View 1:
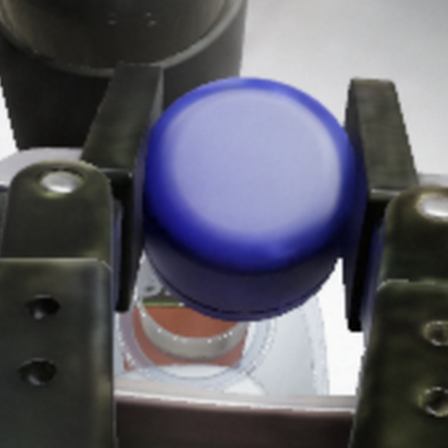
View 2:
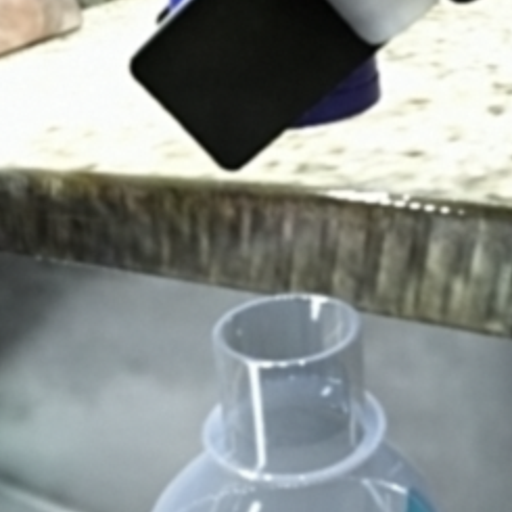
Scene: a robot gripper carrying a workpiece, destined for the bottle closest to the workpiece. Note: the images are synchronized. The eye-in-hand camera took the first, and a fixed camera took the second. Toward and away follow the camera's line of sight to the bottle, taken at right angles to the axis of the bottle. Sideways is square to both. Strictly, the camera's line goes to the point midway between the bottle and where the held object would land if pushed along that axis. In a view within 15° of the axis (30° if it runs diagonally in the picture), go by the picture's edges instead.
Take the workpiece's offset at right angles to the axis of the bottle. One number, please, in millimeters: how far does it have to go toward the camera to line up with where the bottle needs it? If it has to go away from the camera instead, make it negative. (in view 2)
+6.4 mm
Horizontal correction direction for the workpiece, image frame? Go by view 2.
left
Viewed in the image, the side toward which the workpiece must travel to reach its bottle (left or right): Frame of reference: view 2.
Left
